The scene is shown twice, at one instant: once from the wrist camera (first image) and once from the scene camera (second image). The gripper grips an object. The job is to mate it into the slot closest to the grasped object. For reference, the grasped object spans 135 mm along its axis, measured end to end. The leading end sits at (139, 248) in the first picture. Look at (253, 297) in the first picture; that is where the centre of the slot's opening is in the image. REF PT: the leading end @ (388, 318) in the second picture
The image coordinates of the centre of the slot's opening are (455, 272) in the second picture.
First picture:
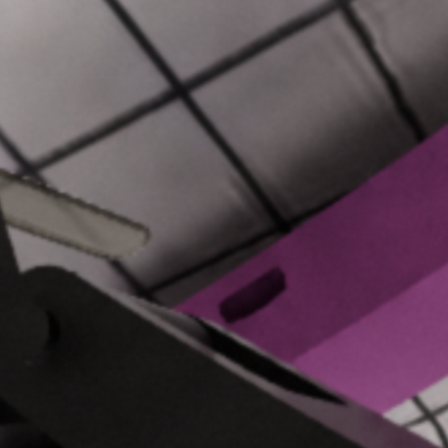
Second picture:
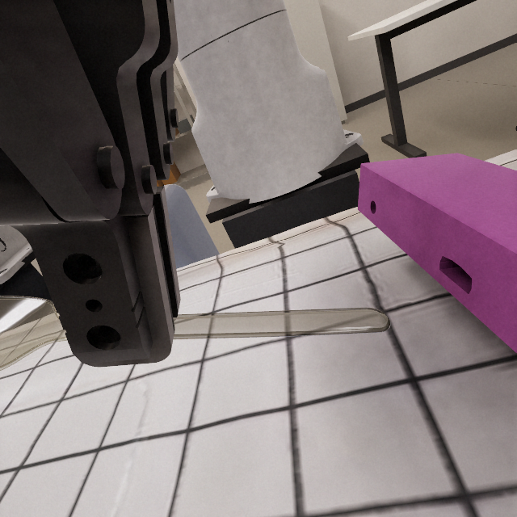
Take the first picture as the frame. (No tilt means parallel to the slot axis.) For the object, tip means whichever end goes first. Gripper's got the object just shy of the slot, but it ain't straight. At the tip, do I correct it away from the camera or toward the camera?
Toward

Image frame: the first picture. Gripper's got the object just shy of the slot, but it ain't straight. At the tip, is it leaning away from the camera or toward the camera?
Away

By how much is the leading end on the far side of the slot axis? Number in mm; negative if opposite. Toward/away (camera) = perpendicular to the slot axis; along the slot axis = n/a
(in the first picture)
+10.3

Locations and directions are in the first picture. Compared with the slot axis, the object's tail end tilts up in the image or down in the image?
Down

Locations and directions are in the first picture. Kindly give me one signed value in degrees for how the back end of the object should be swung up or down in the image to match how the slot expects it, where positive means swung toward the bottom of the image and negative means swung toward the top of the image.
-3°
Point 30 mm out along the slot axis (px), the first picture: (158, 252)
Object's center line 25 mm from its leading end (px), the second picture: (302, 322)
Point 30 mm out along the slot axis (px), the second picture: (357, 285)
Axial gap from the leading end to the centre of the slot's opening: 22.9 mm
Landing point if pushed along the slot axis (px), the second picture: (464, 307)
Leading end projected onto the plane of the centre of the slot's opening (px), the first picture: (211, 282)
